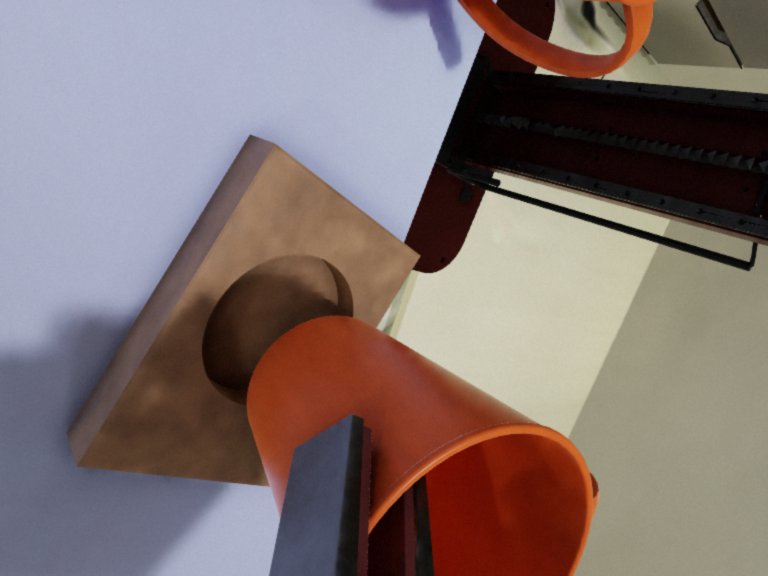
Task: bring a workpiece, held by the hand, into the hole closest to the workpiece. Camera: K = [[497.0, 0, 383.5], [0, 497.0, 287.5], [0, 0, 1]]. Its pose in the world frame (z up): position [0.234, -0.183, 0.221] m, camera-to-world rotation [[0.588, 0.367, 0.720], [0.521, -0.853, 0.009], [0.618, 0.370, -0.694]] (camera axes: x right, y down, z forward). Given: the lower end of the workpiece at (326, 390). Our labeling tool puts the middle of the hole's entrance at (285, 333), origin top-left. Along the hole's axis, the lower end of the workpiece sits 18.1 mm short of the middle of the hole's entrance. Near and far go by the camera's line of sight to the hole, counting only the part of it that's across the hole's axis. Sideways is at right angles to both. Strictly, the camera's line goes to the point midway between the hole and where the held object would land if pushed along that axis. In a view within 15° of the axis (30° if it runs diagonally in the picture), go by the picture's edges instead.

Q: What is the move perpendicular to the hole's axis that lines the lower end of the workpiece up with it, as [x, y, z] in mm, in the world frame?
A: [-20.9, 12.2, 0.0]

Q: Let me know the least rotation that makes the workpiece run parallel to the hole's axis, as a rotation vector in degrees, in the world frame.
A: [0, 14, 0]

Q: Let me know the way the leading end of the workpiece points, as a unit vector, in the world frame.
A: [0.25, -0.01, -0.97]

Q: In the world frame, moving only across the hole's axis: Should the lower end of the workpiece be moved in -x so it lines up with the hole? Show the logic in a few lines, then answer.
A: Move down in the image ≈ -5.8 mm, along [-0.28, -0.96, 0.00]
Move away from the camera ≈ -23.5 mm, along [0.96, -0.28, 0.00]
x: -5.8 × -0.28 + -23.5 × 0.96 = -20.9 mm
=> Yes

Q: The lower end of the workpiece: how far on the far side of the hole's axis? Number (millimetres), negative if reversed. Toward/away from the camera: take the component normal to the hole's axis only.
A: 23.5

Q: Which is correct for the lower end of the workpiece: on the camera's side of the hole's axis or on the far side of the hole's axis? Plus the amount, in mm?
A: 23.5 mm to the far side

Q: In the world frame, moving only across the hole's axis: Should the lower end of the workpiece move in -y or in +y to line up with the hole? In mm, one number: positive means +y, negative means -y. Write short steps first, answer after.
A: Move down in the image ≈ -5.8 mm, along [-0.28, -0.96, 0.00]
Move away from the camera ≈ -23.5 mm, along [0.96, -0.28, 0.00]
y: -5.8 × -0.96 + -23.5 × -0.28 = 12.1 mm
=> 12.1

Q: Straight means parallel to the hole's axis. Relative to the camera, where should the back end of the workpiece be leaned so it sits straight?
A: Away from the camera

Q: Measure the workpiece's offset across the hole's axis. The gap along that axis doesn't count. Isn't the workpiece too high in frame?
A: No
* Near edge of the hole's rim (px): (232, 283)
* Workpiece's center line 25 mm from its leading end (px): (349, 418)
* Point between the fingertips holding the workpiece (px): (357, 450)
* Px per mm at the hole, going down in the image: 2.4
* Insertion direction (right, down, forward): [-0.62, -0.37, 0.69]
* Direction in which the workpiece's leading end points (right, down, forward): [-0.46, -0.26, 0.85]
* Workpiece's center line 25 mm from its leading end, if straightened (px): (359, 422)
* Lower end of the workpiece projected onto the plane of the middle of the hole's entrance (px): (304, 369)
